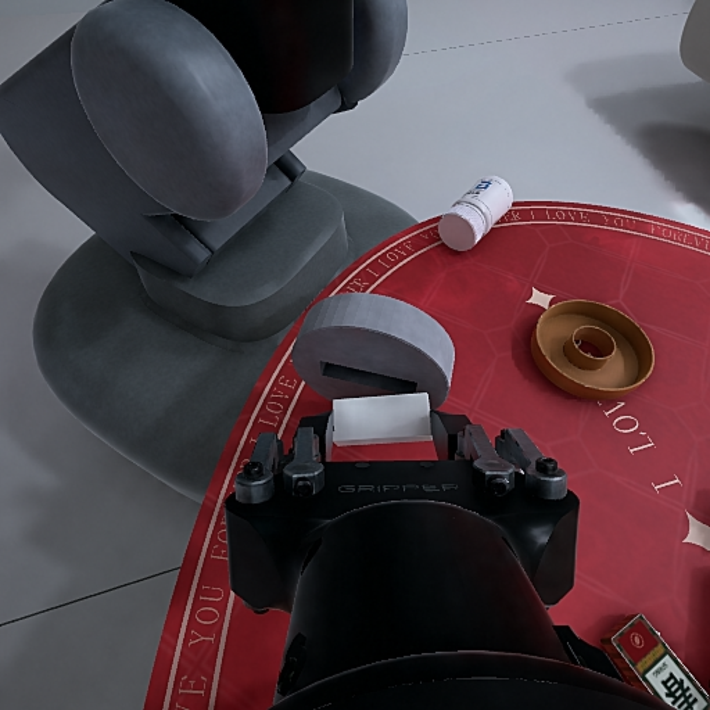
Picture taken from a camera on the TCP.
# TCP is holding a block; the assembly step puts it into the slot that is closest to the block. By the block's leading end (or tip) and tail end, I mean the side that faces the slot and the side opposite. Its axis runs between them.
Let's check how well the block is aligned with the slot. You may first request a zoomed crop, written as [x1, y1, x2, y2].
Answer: [260, 270, 480, 490]
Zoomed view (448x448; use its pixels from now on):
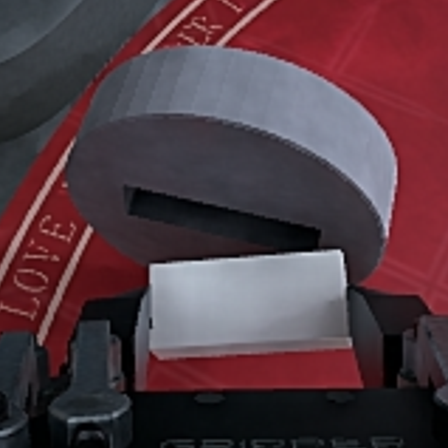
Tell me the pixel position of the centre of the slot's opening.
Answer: [219, 221]
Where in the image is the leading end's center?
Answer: [246, 263]
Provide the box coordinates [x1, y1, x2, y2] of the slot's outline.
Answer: [122, 184, 322, 258]
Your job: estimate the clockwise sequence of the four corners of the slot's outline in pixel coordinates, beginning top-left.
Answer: [122, 184], [322, 229], [315, 258], [125, 214]
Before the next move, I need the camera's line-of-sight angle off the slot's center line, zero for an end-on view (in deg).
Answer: 59.6°
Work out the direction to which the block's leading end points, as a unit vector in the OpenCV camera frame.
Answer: [-0.01, -0.91, 0.42]
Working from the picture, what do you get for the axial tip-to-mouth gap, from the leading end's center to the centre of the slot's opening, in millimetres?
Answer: 10.2 mm
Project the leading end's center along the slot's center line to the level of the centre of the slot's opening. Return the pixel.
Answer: [255, 230]
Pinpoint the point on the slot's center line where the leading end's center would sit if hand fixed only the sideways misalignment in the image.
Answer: [210, 254]
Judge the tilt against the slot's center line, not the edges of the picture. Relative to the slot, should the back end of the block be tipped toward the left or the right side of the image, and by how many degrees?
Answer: Toward the left side, 16.0 degrees
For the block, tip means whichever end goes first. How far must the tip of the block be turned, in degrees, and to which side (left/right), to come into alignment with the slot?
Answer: 16.0 degrees, right
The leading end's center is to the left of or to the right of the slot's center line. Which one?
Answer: Right
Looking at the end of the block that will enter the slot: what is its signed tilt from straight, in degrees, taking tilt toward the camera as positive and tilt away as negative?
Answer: 7.8°
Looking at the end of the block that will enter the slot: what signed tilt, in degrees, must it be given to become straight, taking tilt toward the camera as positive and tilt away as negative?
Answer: -7.8°
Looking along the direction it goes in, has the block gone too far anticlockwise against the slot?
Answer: Yes
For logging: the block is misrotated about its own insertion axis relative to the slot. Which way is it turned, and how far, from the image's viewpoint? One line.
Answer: counterclockwise 10.4 degrees
